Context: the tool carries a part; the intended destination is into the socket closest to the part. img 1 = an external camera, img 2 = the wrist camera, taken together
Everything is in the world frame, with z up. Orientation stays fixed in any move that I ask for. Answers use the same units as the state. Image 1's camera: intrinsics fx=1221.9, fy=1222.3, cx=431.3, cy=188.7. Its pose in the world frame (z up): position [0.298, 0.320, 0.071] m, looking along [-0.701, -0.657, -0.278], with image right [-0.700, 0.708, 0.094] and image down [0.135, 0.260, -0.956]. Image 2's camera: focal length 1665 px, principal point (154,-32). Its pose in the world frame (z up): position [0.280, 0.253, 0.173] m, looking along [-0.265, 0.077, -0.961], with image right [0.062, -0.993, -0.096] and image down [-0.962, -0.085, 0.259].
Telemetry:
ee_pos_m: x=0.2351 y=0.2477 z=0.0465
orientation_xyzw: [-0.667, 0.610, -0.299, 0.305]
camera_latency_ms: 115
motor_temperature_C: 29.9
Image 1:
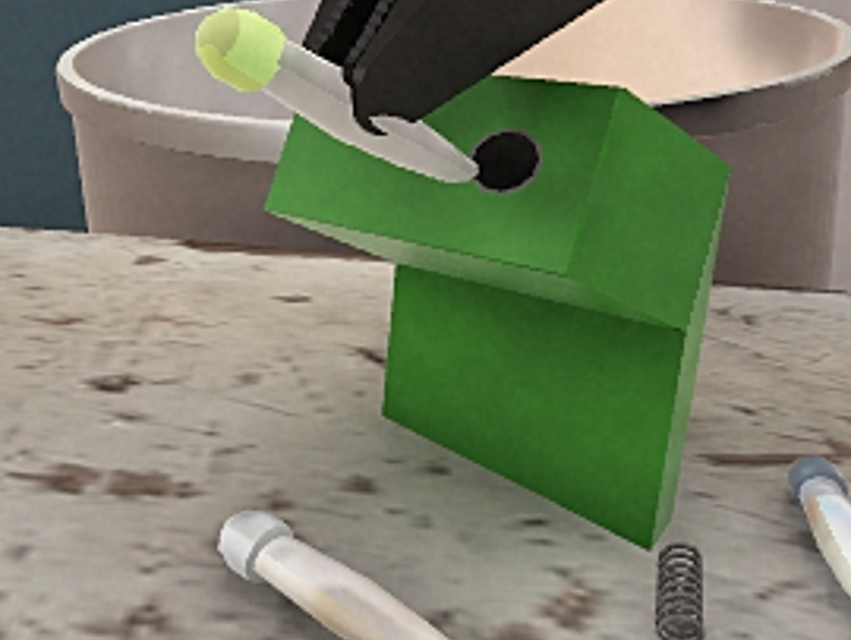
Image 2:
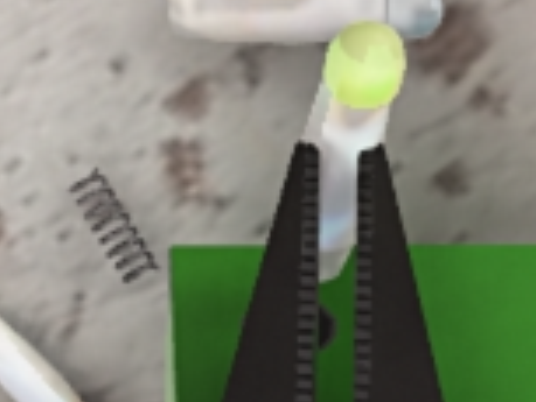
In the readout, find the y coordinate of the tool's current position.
0.2477
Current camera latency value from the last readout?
115 ms
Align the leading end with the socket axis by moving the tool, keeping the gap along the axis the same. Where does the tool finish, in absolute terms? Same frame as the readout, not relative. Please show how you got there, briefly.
Now at x=0.2351 y=0.2477 z=0.0465
Move by x=-0.0012 y=0.0012 z=0.0025
x: 0.2351 - 0.0012 = 0.2339
y: 0.2477 + 0.0012 = 0.2489
z: 0.0465 + 0.0025 = 0.0490
Answer: x=0.2339 y=0.2489 z=0.0490
